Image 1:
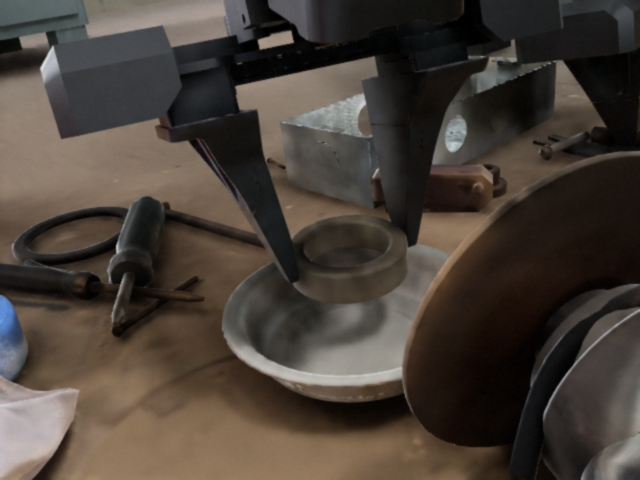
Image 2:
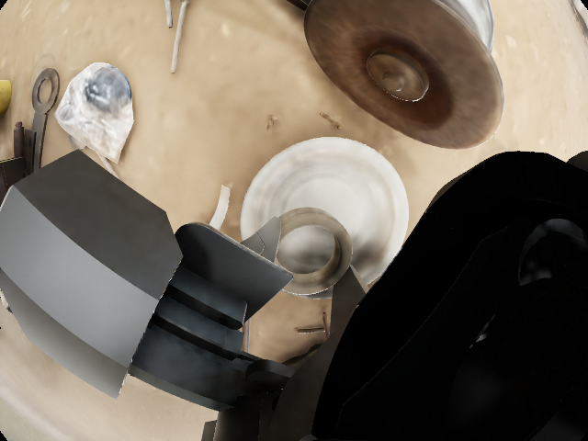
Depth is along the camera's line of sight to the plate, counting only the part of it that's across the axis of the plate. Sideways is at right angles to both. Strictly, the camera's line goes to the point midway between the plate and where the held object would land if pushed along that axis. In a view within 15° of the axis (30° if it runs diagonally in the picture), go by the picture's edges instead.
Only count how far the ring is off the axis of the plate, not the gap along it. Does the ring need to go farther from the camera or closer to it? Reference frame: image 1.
Closer to the camera, by 18.2 mm.
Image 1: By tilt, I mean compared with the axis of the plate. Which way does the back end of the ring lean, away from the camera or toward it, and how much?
Toward the camera, 4 degrees.
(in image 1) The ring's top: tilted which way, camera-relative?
Toward the camera.
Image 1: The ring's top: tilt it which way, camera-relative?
Away from the camera.
